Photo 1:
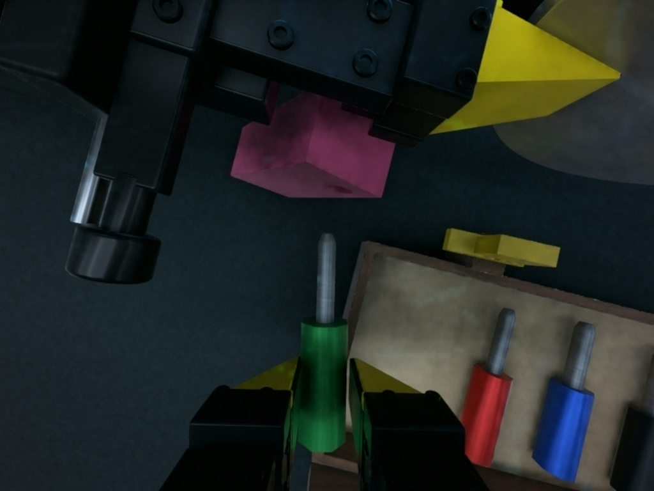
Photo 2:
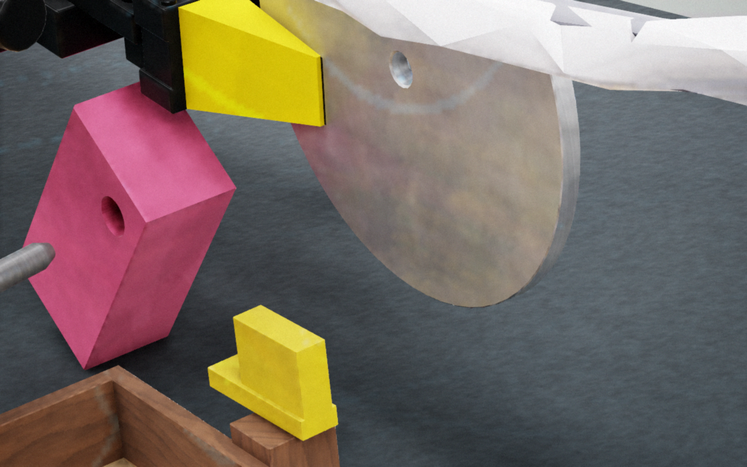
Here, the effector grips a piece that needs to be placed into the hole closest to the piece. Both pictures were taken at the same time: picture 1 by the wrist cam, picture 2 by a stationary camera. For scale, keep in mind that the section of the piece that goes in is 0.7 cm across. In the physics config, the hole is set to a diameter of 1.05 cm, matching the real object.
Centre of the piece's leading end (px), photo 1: (327, 233)
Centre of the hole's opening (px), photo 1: (339, 189)
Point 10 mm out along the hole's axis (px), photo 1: (333, 214)
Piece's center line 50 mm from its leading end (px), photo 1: (323, 358)
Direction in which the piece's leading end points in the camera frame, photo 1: [0.03, -1.00, 0.03]
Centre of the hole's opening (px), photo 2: (112, 216)
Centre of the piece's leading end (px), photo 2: (50, 250)
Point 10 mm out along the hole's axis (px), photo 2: (77, 230)
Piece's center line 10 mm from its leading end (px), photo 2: (19, 266)
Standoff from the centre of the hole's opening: 17.8 mm
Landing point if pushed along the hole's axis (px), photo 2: (113, 225)
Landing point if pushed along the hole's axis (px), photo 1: (338, 190)
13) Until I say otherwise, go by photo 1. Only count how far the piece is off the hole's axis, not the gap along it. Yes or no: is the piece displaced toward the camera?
No
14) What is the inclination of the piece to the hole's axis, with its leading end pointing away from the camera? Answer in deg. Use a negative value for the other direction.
1
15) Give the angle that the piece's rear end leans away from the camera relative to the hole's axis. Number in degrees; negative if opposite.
-1
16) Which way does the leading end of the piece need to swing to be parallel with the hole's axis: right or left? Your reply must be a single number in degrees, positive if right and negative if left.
13
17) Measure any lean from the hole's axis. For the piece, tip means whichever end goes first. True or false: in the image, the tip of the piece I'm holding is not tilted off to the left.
False
